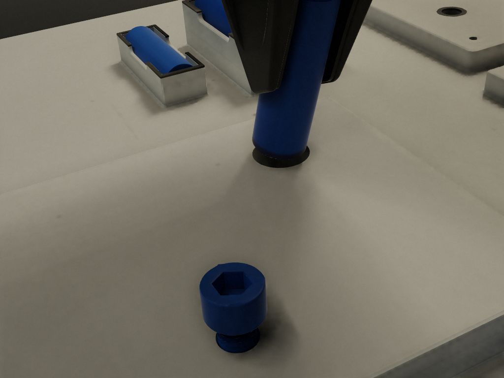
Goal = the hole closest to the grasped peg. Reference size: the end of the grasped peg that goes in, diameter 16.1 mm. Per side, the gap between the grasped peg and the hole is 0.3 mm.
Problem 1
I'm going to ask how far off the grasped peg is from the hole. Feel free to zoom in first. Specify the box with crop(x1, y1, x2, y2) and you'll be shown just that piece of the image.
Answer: crop(150, 0, 430, 280)
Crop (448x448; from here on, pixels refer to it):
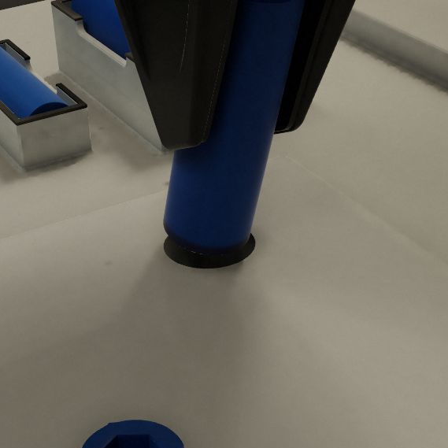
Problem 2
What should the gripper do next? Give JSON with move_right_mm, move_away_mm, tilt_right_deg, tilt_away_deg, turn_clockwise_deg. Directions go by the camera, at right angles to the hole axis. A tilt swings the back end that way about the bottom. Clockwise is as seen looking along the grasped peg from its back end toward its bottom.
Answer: {"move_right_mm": 0.4, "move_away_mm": 0.0, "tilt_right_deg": -11, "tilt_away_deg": 9, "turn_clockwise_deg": 0}
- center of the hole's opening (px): [209, 243]
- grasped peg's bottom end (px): [206, 228]
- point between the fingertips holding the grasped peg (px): [237, 138]
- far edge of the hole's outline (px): [208, 220]
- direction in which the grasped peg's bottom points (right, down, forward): [-0.13, 0.72, 0.68]
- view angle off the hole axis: 59 degrees
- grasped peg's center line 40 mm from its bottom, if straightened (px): [196, 15]
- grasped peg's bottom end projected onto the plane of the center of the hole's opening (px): [206, 243]
